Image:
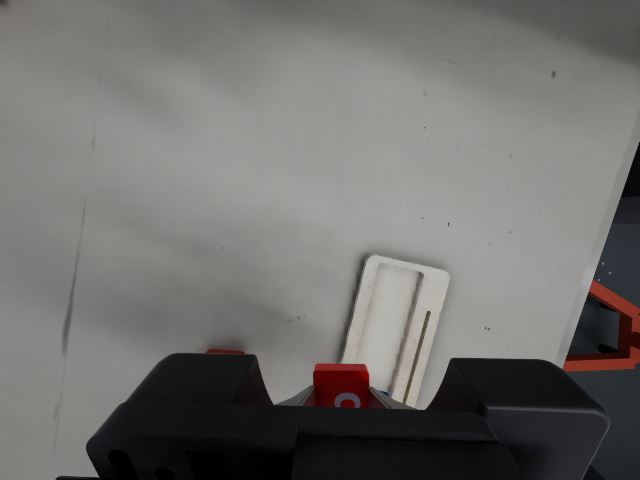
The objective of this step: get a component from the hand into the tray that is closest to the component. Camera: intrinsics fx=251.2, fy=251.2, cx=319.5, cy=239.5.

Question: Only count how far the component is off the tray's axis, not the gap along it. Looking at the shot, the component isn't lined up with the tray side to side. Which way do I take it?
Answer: Right
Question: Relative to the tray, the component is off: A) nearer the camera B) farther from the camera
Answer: B
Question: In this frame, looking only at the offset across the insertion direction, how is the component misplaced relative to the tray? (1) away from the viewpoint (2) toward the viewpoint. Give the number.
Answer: 1
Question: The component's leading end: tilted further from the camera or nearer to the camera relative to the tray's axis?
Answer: further
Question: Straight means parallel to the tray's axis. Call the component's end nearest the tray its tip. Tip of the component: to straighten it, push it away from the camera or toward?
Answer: Toward
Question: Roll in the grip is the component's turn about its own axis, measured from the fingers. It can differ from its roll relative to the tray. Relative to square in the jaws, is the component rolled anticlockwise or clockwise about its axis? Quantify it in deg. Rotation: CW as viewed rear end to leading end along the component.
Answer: anticlockwise, 1°
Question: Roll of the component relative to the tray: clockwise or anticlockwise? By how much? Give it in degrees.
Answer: anticlockwise, 14°
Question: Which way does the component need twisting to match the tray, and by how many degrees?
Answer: Clockwise, 14°
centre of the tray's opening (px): (384, 334)
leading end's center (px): (341, 390)
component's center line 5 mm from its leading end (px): (341, 395)
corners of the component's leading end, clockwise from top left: (314, 363), (367, 363), (368, 418), (315, 417)
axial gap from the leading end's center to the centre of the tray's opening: 42.4 mm
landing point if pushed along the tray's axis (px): (339, 352)
